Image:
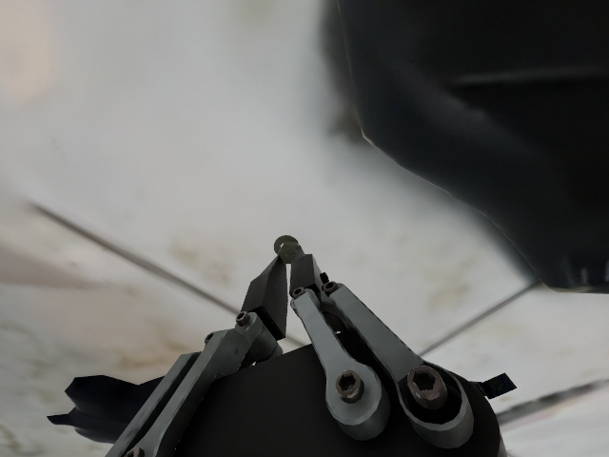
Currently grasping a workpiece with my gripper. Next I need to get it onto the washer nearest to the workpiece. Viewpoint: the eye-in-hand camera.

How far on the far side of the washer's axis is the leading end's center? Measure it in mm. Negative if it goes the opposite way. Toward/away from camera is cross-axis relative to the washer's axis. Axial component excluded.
0.1

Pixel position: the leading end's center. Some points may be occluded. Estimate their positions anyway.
(290, 250)

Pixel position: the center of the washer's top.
(286, 247)

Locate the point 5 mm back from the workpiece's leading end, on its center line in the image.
(290, 254)

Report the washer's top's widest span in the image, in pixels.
25

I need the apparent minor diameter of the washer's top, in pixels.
21

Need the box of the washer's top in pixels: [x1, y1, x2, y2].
[273, 236, 299, 258]

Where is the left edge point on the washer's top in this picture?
(273, 247)

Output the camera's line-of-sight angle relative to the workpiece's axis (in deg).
27.9

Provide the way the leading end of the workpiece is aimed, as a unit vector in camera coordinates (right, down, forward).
[-0.03, -0.38, 0.92]

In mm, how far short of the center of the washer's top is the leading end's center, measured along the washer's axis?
3.0 mm
